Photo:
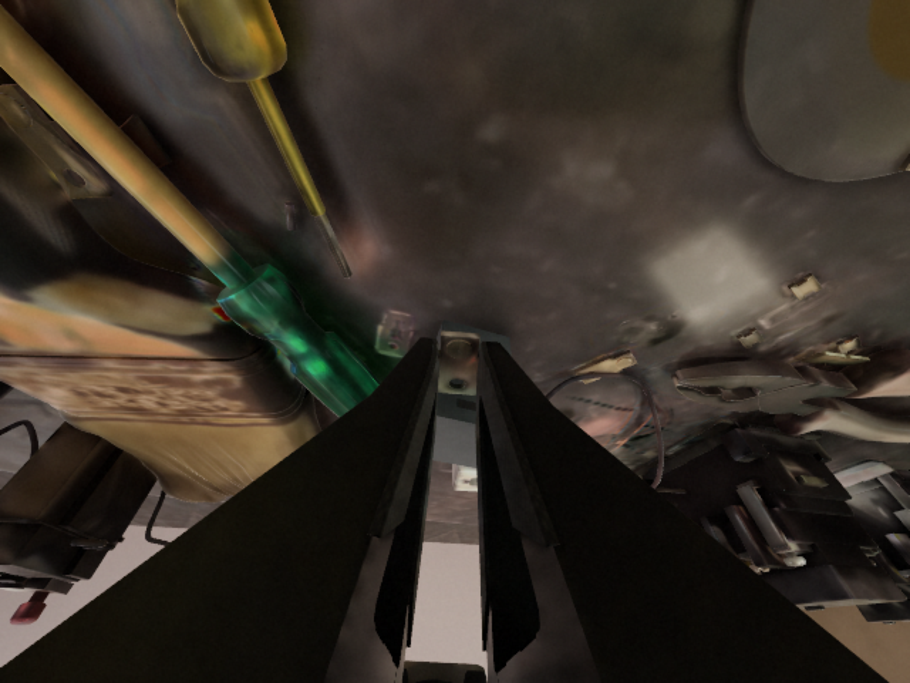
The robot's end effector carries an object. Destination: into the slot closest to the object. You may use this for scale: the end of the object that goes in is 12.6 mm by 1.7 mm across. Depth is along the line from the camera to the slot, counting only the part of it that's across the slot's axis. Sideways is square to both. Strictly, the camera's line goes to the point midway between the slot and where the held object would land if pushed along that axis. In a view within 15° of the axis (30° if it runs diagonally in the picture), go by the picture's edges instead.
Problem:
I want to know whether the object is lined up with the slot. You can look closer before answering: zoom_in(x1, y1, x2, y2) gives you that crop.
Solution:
zoom_in(360, 290, 540, 470)
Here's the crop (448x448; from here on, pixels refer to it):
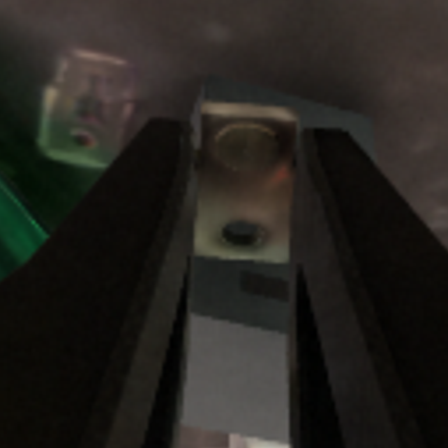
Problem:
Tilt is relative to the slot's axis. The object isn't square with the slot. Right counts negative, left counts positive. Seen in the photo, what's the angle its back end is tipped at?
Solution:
13°
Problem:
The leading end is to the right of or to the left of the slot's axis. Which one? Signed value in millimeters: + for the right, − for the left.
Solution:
-8.8
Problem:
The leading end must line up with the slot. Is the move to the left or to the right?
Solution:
Right
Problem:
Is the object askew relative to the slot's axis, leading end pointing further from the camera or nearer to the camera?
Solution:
Further
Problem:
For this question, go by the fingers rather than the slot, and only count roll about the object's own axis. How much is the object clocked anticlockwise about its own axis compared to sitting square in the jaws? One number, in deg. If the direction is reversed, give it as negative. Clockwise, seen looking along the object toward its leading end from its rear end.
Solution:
-2
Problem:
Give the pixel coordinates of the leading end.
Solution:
[240, 254]
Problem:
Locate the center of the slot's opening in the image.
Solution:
[296, 293]
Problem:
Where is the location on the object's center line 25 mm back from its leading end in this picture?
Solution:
[250, 114]
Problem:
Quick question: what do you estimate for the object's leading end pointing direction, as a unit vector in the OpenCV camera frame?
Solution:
[-0.04, 0.69, 0.72]
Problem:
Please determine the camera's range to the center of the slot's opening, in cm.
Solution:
10.9 cm
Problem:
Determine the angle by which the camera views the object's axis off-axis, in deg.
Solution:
35°
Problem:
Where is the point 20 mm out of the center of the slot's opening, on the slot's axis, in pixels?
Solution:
[356, 203]
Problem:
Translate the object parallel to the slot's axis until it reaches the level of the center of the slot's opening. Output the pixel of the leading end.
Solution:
[226, 279]
